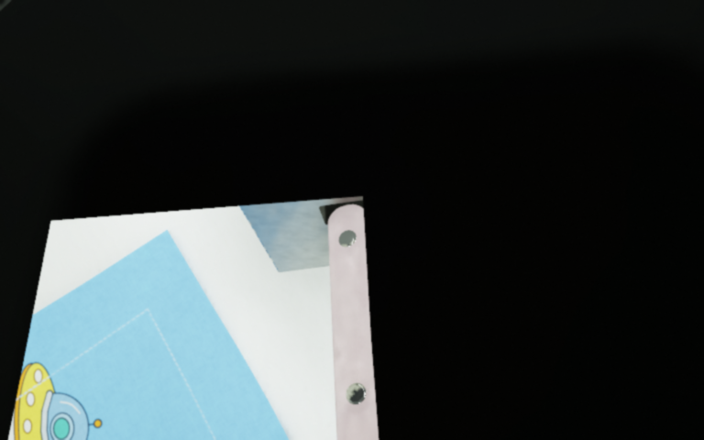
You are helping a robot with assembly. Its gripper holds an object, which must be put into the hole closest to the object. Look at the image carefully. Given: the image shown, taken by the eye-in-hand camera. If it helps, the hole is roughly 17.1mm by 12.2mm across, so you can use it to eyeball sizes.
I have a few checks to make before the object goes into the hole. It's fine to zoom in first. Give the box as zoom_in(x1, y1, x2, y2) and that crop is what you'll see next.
zoom_in(230, 170, 430, 370)
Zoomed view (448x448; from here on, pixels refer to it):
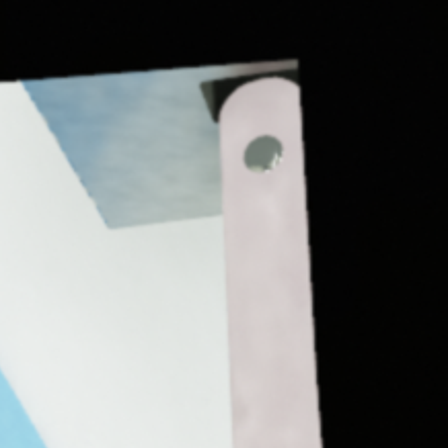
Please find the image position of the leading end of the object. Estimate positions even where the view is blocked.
[268, 89]
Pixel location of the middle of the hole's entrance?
[266, 95]
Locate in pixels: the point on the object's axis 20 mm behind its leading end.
[276, 220]
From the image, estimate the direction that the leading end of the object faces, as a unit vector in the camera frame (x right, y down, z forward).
[-0.06, -0.86, 0.51]
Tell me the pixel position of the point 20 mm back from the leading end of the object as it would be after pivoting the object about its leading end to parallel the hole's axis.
[278, 219]
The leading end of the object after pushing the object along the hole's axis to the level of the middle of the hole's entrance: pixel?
[267, 88]
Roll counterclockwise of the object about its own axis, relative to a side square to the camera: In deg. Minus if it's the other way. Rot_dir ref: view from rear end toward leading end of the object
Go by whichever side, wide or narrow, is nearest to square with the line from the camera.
19
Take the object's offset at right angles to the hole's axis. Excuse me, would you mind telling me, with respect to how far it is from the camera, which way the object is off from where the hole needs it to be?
Too near the camera
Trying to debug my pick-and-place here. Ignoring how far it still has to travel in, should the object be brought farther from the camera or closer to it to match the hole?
Farther
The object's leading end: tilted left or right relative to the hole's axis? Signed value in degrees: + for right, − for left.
1
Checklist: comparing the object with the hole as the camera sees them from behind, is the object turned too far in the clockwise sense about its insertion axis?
No
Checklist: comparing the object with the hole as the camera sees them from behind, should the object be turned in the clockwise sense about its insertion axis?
Yes
